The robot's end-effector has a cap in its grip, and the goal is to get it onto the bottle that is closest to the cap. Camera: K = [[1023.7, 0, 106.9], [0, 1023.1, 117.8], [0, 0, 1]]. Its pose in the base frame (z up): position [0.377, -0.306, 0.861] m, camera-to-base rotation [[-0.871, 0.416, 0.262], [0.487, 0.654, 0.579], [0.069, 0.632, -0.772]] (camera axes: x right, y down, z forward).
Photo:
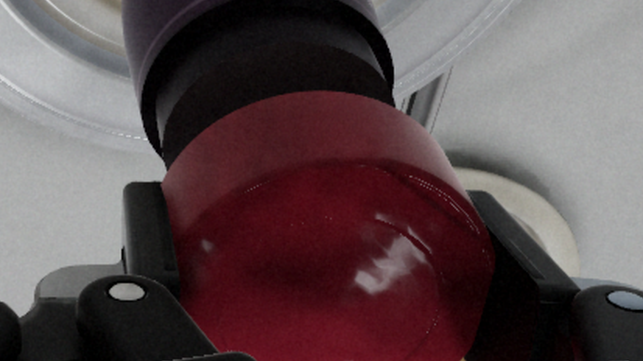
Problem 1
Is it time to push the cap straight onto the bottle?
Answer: Not yet. Tilt the cap's tail end 10° away from the camera, pivoting on its leading end. Then push it straight on.
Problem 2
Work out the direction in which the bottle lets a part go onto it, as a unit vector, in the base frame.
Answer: [0.00, 0.00, -1.00]
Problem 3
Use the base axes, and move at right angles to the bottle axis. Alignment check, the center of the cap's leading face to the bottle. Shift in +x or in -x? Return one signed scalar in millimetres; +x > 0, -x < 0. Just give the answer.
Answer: 0
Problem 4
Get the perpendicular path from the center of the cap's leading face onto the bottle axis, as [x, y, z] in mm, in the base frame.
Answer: [-0.4, -0.1, 0.0]
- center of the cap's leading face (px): [303, 223]
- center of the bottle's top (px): [279, 138]
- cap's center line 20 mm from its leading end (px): [327, 303]
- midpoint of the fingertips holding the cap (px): [297, 233]
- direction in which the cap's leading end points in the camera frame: [-0.01, -0.50, 0.87]
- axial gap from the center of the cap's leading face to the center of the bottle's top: 21 mm
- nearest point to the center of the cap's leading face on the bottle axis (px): [304, 221]
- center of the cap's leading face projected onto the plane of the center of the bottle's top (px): [277, 139]
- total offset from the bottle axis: 0 mm
